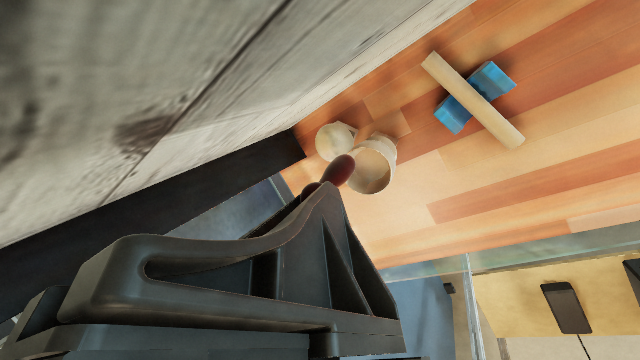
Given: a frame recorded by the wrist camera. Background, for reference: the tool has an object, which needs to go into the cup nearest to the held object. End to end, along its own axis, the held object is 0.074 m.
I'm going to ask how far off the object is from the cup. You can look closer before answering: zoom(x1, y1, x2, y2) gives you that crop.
zoom(250, 80, 390, 220)
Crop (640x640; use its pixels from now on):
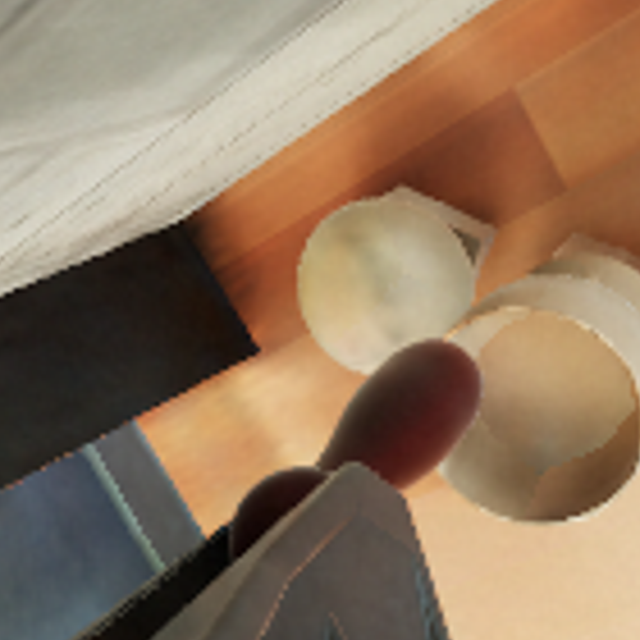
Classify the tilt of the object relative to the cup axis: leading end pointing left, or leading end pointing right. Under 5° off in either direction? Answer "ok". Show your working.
Leading end at [438, 383]
30 mm back along its center line: [383, 443]
If it were straight, that would be at [379, 446]
The difference has a component of 4.1 px right
At about 6.1 px/mm, that's 4.1 / 6.1 = 0.7 mm
Its back end leans asin(0.7 / 30) = 1° that way, so its leading end points left
Final answer: ok
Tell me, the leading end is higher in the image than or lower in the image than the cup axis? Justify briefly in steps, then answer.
Leading end at [438, 383], cup at [527, 421]
Gap along the axis ≈ 24.6 mm
Pushed straight in, it lands at [476, 341]
Its miss has a component of 71.5 px up in the image
Scale that way ≈ 4.75 px/mm
Offset = 71.5 / 4.75 = 15.1 mm
Final answer: higher
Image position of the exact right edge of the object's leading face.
[485, 389]
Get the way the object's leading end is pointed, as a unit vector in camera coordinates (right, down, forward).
[0.37, -0.37, 0.85]
